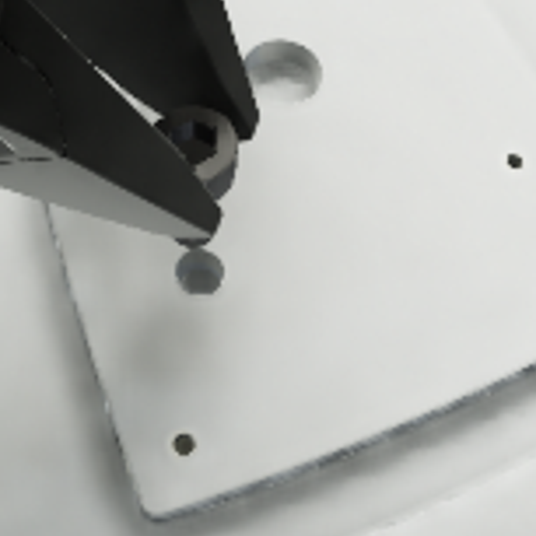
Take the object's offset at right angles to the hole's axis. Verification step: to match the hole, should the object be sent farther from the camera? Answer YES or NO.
NO

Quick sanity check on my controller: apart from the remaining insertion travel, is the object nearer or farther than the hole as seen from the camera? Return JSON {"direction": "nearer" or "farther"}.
{"direction": "farther"}

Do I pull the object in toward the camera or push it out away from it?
Pull it in toward the camera, 3.9 mm.

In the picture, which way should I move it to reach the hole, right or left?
right

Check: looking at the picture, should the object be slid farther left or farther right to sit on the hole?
Farther right
